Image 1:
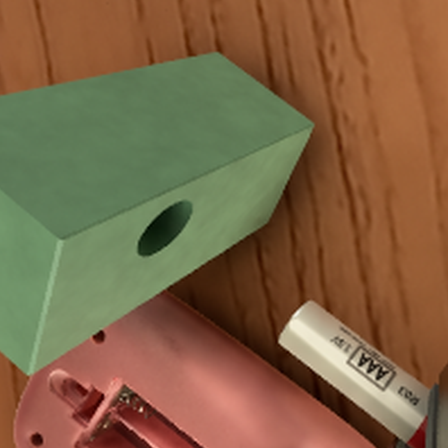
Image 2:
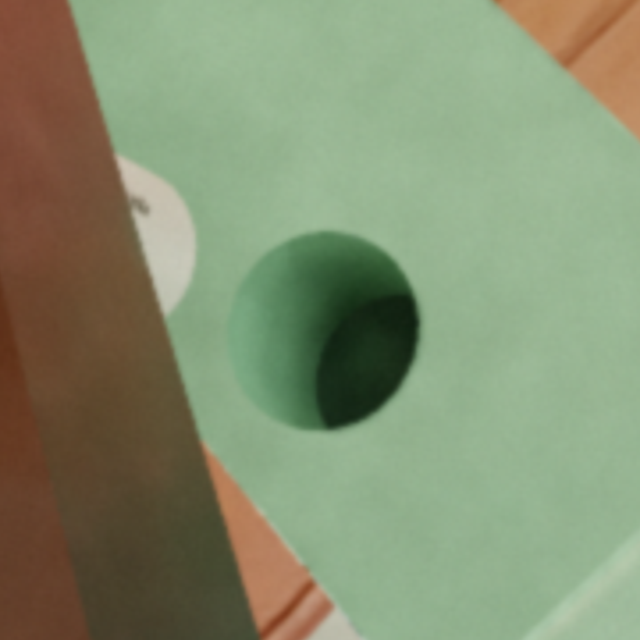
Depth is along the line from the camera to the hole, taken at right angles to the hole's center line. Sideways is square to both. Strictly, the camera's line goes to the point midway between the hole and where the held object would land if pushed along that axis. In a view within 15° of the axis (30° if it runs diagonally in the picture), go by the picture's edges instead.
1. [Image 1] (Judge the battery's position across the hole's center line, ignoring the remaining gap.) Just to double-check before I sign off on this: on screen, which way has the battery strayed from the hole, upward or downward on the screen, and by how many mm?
Upward, 1.9 mm
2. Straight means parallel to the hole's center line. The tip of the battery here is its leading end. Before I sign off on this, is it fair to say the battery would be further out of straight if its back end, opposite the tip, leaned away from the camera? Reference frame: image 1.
No
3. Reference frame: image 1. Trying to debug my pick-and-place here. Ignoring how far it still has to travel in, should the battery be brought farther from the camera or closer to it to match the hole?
Farther
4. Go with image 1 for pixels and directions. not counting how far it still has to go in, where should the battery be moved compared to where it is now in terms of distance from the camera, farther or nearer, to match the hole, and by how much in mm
farther, 2.3 mm
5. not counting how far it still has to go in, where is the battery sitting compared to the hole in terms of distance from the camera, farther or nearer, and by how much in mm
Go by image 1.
nearer, 2.3 mm
